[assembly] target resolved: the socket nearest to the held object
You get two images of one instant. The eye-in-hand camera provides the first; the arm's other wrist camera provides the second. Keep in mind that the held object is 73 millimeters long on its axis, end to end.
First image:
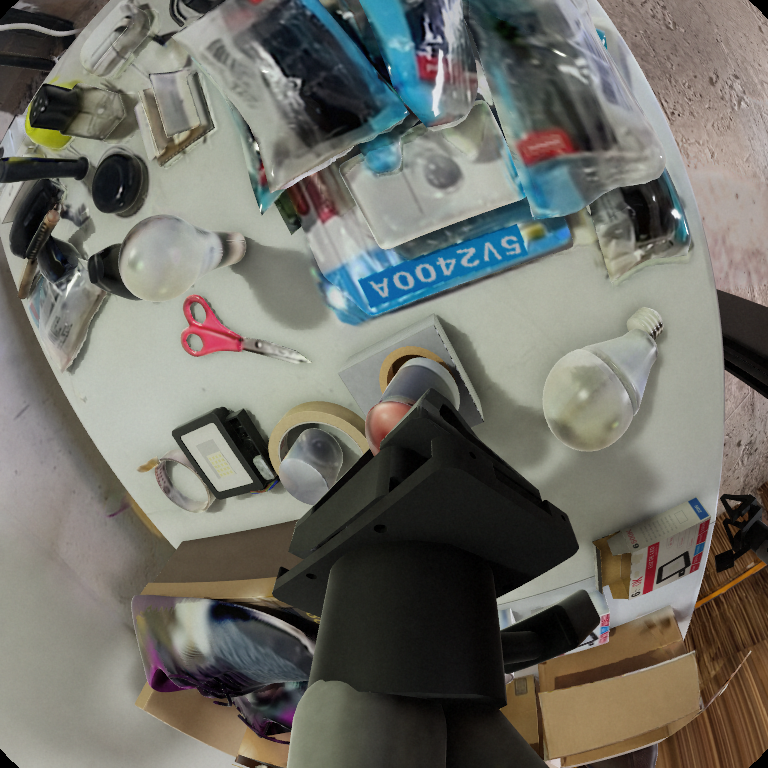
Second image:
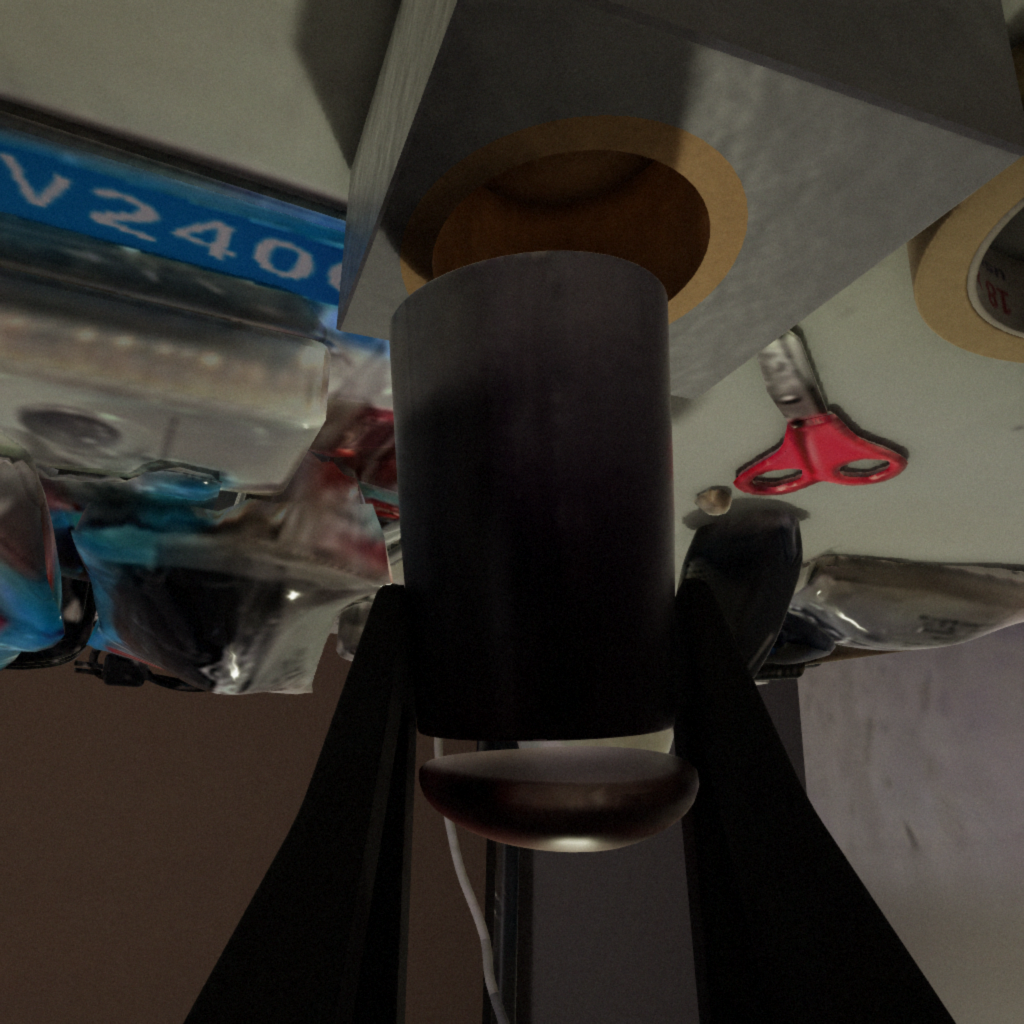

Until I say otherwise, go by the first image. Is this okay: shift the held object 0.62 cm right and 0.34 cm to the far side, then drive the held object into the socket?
No. That move goes the wrong way. Tilt the held object's rear end 9° right and 3° to the far side, pivoting on its leading end. Shift the held object 0.62 cm left and 0.34 cm to the far side. Then guide it straight in.

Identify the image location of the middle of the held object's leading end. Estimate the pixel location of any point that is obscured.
(427, 392)

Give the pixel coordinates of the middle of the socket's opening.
(418, 388)

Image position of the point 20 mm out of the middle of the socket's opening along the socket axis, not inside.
(417, 401)

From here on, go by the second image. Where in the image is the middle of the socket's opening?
(566, 262)

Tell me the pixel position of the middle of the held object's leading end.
(524, 325)

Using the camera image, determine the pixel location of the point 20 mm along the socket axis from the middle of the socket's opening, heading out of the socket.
(566, 377)

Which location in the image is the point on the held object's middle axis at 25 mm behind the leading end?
(531, 489)

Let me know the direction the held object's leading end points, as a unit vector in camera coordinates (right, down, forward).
[-0.04, -0.99, 0.16]

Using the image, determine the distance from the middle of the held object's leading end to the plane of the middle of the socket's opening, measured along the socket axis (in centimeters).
1.29

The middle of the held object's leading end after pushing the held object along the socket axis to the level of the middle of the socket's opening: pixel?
(525, 250)

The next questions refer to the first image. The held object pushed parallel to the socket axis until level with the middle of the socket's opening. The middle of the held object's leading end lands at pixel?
(428, 384)

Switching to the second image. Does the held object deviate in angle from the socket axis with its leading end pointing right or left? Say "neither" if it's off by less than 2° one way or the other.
left

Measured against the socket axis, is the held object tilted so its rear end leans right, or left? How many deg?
3° right
